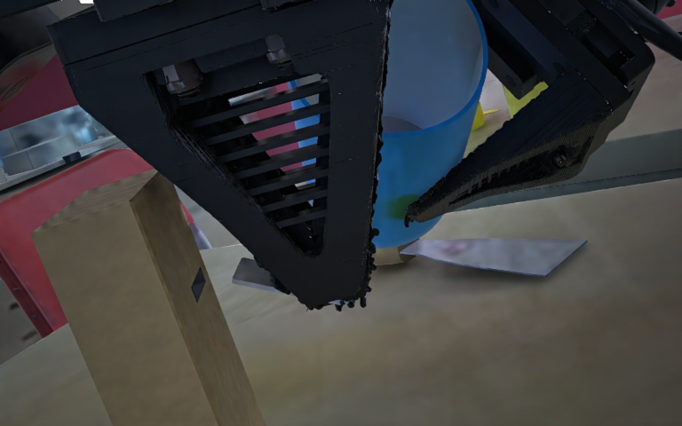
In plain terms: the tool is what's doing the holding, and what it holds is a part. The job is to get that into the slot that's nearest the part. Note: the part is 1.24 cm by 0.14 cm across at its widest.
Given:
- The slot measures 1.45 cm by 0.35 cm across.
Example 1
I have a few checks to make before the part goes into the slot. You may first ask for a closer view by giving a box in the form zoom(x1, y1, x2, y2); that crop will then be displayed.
zoom(160, 210, 300, 350)
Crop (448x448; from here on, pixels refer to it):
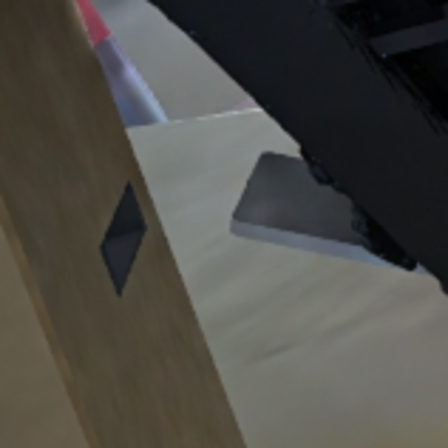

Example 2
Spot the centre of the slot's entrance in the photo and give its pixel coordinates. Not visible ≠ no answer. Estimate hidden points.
[124, 237]

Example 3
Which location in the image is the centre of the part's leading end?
[244, 191]

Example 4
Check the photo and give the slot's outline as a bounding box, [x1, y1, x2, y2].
[103, 189, 143, 287]

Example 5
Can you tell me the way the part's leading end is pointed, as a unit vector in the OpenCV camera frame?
[-0.98, -0.20, 0.00]

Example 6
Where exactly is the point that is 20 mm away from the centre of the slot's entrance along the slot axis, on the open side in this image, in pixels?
[363, 158]

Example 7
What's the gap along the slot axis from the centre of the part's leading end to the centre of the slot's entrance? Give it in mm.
10 mm

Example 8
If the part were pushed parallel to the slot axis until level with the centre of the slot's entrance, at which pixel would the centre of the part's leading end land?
[126, 229]

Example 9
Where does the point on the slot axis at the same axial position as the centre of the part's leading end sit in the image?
[243, 198]

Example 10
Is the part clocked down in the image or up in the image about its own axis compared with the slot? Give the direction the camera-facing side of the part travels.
down

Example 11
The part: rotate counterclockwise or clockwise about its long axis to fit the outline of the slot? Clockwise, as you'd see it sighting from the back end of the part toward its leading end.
clockwise

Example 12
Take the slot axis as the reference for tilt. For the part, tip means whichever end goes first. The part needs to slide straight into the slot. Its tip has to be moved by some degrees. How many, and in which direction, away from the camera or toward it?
3 degrees, away from the camera.

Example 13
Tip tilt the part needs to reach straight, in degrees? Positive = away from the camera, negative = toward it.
+3°

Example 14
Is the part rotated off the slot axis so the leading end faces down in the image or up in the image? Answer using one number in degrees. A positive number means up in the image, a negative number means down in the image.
30
